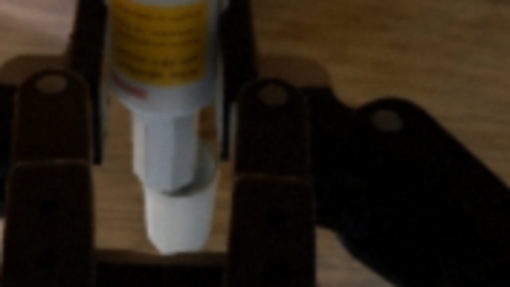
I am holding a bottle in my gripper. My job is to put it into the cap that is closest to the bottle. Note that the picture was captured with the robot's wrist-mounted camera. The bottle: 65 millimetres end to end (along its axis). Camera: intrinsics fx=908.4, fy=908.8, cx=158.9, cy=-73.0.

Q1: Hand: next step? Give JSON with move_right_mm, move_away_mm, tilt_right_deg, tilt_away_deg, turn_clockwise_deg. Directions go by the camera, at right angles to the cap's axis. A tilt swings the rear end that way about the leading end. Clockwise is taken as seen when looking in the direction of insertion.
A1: {"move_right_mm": 3.5, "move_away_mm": 7.0, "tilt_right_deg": 0, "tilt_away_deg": -5, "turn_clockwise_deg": 0}
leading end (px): [165, 166]
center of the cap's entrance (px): [180, 162]
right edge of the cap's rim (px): [213, 163]
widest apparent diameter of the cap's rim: 67 px
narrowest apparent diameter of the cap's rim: 56 px
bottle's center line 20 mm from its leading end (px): [165, 106]
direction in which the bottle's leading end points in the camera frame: [0.00, 0.81, 0.58]
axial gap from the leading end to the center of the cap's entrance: 8 mm
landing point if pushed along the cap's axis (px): [165, 187]
